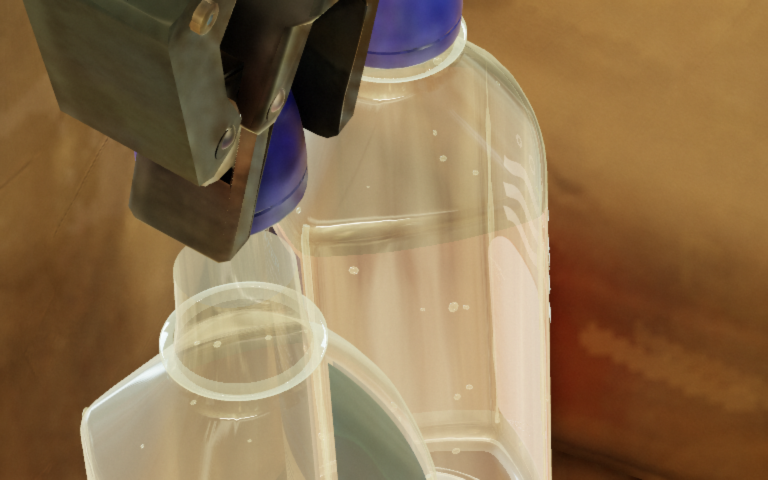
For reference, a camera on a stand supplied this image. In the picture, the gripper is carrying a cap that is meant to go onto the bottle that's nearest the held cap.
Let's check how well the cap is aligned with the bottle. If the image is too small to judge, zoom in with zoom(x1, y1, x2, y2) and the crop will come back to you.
zoom(90, 30, 370, 310)
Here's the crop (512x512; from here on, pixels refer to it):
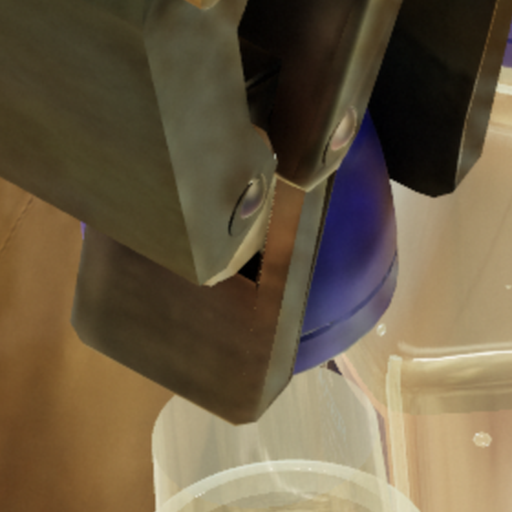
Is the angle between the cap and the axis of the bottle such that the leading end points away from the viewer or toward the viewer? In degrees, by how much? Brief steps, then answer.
If it were straight, the cap would be seen about 50° from end-on
It's seen about 52° from end-on
Its top leans 52 - 50 = 2° away from the viewer, so its leading end points toward the viewer
Answer: Toward, 2 degrees
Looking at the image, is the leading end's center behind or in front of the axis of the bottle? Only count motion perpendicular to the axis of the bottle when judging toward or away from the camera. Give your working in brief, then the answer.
Leading end at (252, 293), bottle at (265, 432)
Gap along the axis ≈ 13.1 mm
Pushed straight on, it lands at (263, 392)
Its miss has a component of 39.9 px away from the viewer
Scale that way ≈ 6.46 px/mm
Offset = 39.9 / 6.46 = 6.2 mm
Answer: Behind
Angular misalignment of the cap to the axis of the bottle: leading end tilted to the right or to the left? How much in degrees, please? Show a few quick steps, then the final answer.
Leading end at (252, 293)
10 mm back along its center line: (237, 215)
If it were straight, that would be at (243, 216)
The difference has a component of 6.0 px to the left
At about 10.11 px/mm, that's 6.0 / 10.11 = 0.6 mm
Its top leans asin(0.6 / 10) = 3° that way, so its leading end points to the right
Answer: Right, 3 degrees
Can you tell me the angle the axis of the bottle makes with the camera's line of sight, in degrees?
49 degrees
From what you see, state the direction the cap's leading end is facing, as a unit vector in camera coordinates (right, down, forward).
[0.11, 0.76, 0.64]
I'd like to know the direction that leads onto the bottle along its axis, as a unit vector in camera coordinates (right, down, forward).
[0.05, 0.75, 0.66]
